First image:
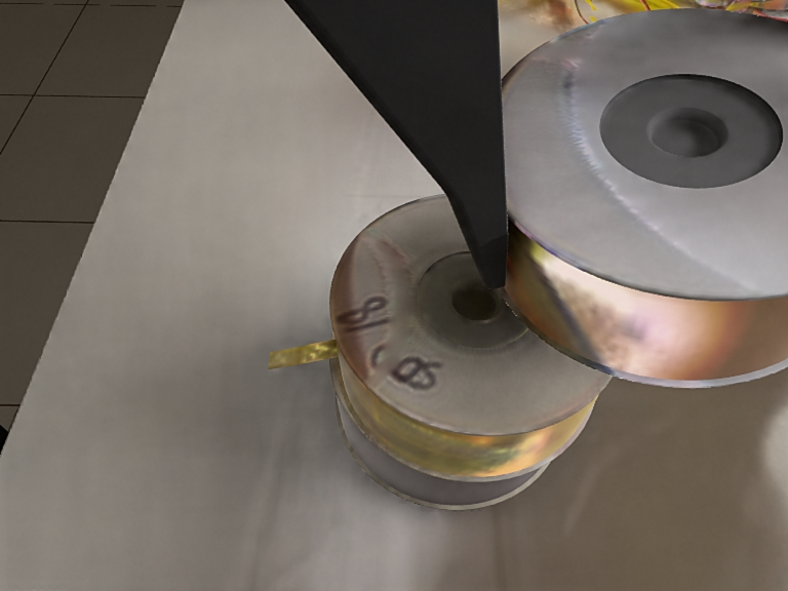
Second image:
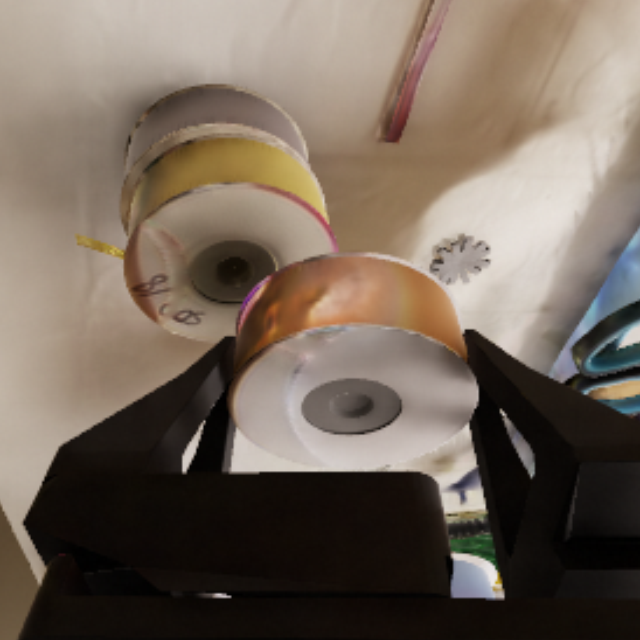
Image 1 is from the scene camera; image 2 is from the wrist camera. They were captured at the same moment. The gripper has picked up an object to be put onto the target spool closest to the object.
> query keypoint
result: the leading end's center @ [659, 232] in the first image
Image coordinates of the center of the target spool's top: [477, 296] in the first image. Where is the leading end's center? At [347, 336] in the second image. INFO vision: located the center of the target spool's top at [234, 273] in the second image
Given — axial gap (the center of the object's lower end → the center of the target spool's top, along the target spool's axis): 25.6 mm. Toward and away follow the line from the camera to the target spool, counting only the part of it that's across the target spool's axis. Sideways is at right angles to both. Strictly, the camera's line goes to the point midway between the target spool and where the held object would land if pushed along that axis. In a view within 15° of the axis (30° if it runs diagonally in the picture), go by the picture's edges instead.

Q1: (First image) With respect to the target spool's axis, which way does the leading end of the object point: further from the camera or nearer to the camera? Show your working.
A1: If it were straight, the object would be seen about 47° from end-on
It's seen about 42° from end-on
Its back end leans 47 - 42 = 5° nearer to the camera, so its leading end points further from the camera
So: Further

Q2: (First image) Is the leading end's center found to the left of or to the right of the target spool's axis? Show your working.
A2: Leading end at [659, 232], target spool at [477, 296]
Gap along the axis ≈ 25.6 mm
Pushed straight on, it lands at [621, 307]
Its miss has a component of 139.6 px to the right
Scale that way ≈ 4.43 px/mm
Offset = 139.6 / 4.43 = 31.5 mm
So: Right

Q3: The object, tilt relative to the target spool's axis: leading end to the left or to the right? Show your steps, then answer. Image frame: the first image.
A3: Leading end at [659, 232]
20 mm back along its center line: [679, 156]
If it were straight, that would be at [698, 154]
The difference has a component of 17.0 px to the left
At about 6.11 px/mm, that's 17.0 / 6.11 = 2.8 mm
Its back end leans asin(2.8 / 20) = 8° that way, so its leading end points to the right
So: Right
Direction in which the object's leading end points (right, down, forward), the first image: [0.15, 0.58, 0.80]
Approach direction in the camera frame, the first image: [-0.01, 0.60, 0.80]
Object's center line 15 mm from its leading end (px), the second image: [349, 375]
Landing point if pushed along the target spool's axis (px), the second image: [332, 279]

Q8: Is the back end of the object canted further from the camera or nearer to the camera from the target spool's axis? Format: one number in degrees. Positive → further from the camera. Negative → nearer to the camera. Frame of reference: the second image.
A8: -1
